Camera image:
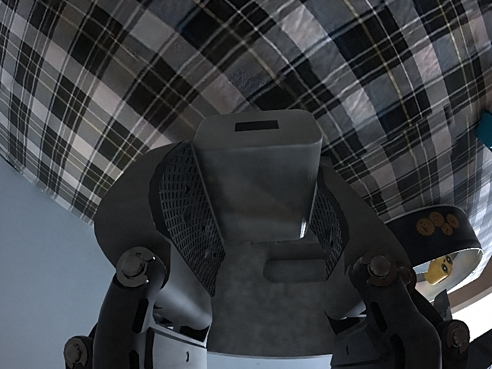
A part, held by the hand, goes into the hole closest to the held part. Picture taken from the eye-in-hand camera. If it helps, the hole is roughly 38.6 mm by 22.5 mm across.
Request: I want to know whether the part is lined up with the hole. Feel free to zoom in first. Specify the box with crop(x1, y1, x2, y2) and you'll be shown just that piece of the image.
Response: crop(130, 79, 420, 369)
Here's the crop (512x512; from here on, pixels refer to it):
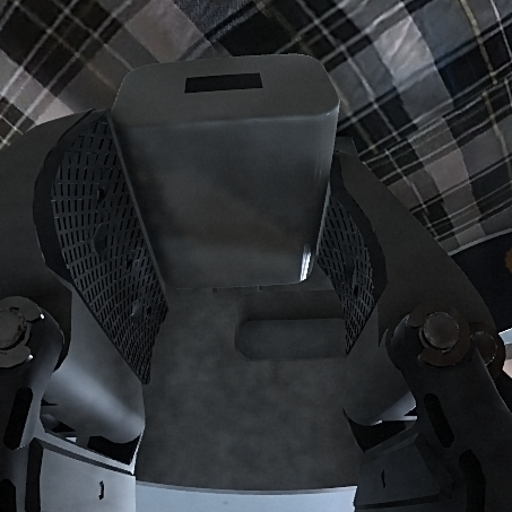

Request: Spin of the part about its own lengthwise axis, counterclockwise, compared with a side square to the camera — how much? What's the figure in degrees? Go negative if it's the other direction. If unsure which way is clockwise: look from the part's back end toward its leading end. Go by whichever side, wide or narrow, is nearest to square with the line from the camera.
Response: -1

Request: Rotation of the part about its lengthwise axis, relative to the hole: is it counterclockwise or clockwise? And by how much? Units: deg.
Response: 4 deg counterclockwise

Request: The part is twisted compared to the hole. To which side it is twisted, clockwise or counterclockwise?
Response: Counterclockwise
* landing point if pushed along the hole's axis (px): [239, 299]

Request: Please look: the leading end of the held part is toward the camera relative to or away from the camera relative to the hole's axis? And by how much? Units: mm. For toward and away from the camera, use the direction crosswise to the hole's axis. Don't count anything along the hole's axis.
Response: 8 mm away

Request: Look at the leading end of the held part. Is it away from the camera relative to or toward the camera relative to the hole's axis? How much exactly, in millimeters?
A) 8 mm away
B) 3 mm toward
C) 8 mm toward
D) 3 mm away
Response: A

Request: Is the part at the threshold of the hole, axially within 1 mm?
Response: no
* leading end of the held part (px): [237, 285]
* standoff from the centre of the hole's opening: 8 mm
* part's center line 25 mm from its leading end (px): [234, 229]

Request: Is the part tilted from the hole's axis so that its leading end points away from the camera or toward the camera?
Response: away

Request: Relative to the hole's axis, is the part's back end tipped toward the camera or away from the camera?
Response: toward
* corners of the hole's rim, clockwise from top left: [236, 292], [361, 288], [372, 354], [233, 359]

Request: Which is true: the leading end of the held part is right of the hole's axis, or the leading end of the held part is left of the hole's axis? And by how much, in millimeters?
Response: 19 mm left

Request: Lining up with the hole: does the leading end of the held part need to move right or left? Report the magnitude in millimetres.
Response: 19 mm right

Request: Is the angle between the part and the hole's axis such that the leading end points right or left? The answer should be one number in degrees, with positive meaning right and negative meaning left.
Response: -1
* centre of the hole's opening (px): [302, 323]
